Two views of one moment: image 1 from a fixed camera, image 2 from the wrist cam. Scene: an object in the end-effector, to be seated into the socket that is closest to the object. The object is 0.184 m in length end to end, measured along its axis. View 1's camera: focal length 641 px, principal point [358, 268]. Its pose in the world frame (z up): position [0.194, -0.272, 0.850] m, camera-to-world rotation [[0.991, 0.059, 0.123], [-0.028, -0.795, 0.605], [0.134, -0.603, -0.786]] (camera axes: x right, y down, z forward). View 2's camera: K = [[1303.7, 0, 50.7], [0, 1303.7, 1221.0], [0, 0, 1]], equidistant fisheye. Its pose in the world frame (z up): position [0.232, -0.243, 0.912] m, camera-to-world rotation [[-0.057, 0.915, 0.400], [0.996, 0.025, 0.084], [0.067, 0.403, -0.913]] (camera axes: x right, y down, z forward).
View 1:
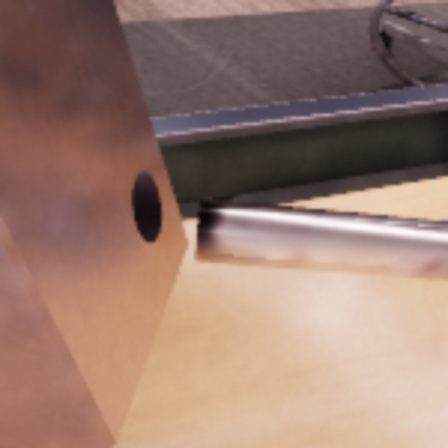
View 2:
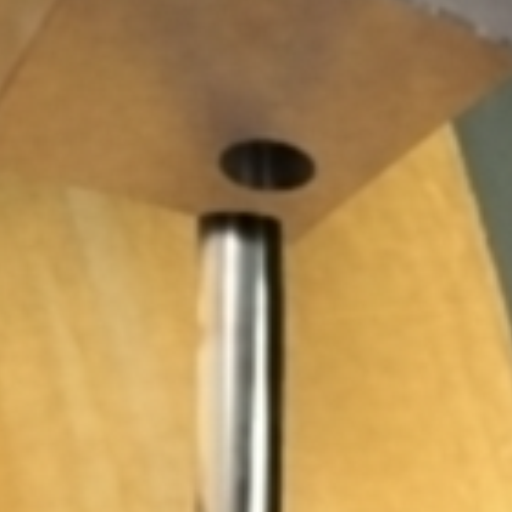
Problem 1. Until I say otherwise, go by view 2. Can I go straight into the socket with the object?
Not yet. Swing the object's tail end 19° closer to the camera, pivoting on its leading end. Move the object 3 mm right and 2 mm closer to the camera. Then push it straight in.
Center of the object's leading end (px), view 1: [196, 230]
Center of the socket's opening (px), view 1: [147, 207]
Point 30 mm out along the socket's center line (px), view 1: [393, 186]
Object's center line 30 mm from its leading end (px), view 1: [427, 248]
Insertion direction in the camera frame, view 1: [-1.00, 0.08, 0.05]
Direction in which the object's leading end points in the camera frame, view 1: [-0.97, -0.07, -0.24]
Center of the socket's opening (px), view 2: [267, 166]
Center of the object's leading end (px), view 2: [239, 220]
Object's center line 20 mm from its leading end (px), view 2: [238, 415]
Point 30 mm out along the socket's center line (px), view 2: [268, 431]
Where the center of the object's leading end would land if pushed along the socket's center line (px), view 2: [239, 176]
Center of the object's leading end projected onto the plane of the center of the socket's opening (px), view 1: [151, 233]
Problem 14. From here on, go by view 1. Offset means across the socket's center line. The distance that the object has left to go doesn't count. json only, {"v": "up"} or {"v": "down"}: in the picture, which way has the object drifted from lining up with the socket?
{"v": "down"}
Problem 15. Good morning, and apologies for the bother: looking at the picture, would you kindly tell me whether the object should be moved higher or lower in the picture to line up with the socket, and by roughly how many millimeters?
Higher, by 3 mm
